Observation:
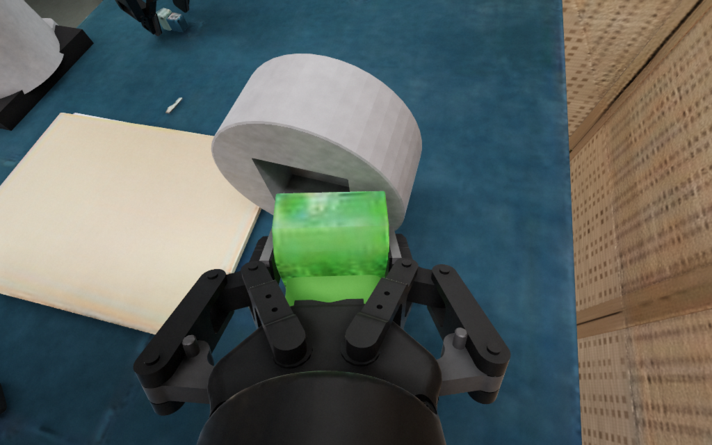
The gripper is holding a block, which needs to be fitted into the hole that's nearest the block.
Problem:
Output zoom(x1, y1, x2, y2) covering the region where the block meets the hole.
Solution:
zoom(210, 90, 500, 380)
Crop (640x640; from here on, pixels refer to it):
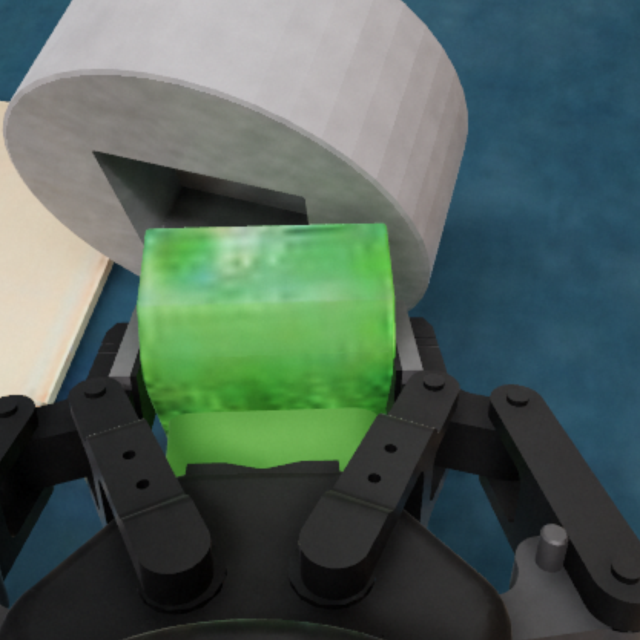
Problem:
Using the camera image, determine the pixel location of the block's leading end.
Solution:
[271, 288]
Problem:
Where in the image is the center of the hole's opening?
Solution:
[215, 230]
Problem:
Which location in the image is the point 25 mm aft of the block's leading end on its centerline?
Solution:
[272, 364]
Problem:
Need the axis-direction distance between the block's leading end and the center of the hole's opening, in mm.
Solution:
16
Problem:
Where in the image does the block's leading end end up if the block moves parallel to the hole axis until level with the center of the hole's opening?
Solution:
[288, 243]
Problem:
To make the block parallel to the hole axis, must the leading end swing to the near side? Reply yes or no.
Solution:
yes
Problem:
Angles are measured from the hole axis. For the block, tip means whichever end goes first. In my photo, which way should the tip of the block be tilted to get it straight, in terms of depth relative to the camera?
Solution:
Toward the camera
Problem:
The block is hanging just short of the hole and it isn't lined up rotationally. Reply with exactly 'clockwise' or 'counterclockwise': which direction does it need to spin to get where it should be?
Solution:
counterclockwise
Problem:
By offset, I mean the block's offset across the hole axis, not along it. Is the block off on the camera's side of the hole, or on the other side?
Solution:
the camera's side
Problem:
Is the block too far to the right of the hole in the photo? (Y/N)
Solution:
Y
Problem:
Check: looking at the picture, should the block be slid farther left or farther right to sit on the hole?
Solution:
Farther left
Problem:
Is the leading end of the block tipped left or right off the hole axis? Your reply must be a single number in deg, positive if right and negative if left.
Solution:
-16
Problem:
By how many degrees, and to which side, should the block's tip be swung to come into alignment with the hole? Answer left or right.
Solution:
16 degrees, right
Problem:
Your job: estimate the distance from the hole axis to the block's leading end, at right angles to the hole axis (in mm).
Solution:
24
